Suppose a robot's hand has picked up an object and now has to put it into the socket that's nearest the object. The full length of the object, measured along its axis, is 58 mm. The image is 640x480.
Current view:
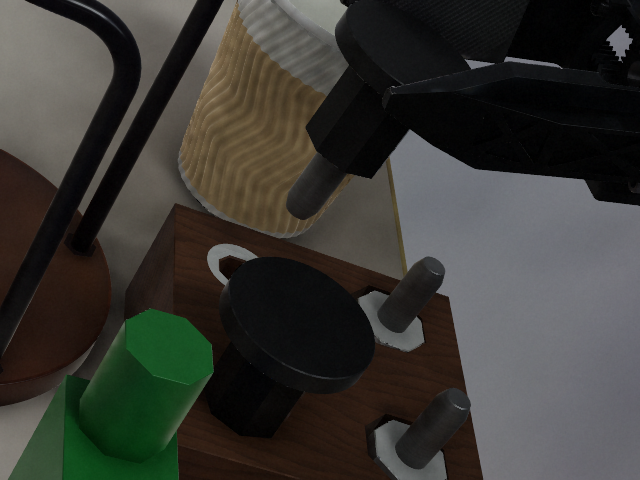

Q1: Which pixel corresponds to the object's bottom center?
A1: (296, 210)

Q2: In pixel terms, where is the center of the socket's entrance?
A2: (239, 269)

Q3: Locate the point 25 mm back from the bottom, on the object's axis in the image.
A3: (345, 145)

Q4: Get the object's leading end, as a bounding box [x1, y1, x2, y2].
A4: [283, 200, 309, 221]

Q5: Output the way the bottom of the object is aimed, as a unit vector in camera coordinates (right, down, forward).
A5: [-0.52, 0.68, 0.51]

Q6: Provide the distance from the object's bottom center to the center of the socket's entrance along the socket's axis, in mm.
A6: 27.3

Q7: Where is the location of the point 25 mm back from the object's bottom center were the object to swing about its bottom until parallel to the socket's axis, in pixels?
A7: (339, 143)

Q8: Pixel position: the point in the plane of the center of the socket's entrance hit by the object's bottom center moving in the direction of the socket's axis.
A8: (253, 279)

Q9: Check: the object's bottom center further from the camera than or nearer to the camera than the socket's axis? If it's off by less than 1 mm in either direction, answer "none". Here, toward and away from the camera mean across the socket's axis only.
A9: none

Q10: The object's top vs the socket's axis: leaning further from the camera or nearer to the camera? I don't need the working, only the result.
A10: further

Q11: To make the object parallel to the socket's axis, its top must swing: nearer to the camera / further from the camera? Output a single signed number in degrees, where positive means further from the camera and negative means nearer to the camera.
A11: -2.7

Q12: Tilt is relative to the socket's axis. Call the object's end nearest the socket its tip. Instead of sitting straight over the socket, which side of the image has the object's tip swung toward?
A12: Left

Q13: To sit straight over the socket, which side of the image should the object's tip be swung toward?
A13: Right
